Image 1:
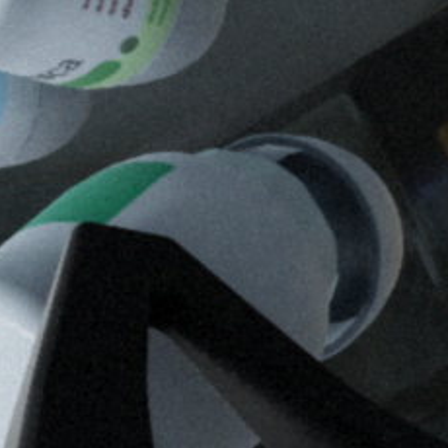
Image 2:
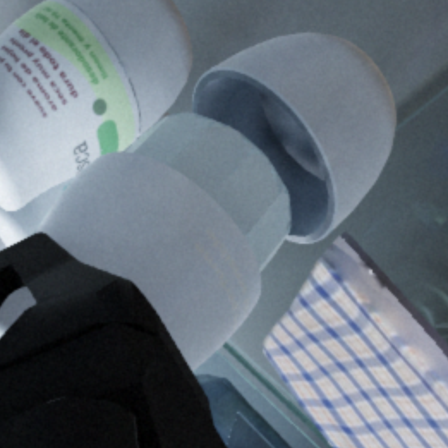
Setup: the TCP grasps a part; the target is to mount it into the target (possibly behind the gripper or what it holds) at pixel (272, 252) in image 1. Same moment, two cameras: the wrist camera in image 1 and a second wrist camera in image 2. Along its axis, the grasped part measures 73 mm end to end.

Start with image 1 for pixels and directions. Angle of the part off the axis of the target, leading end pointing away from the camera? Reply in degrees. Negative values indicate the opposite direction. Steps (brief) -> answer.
Leading end at (233, 254)
10 mm back along its center line: (212, 272)
If it were straight, that would be at (205, 262)
The difference has a component of 3.2 px closer to the camera
At about 4.05 px/mm, that's 3.2 / 4.05 = 0.8 mm
Its tail end leans asin(0.8 / 10) = 5° that way, so its leading end points farther from the camera
Answer: 5
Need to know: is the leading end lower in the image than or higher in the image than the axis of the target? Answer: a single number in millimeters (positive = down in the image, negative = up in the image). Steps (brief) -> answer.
Leading end at (233, 254), target at (272, 252)
Gap along the axis ≈ 13.0 mm
Pushed straight in, it lands at (264, 244)
Its miss has a component of 10.0 px up in the image
Scale that way ≈ 4.44 px/mm
Offset = 10.0 / 4.44 = 2.3 mm
Answer: -2.3
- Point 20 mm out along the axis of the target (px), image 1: (222, 269)
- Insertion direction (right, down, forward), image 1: [0.60, -0.04, 0.80]
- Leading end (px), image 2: (215, 187)
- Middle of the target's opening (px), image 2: (258, 161)
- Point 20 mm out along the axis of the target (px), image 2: (201, 204)
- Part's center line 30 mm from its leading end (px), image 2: (147, 263)
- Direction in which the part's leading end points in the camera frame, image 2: [0.62, -0.71, 0.34]
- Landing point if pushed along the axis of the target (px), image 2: (251, 159)
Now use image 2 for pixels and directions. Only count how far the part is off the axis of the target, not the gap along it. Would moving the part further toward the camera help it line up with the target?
Yes
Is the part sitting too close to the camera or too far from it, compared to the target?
Too far
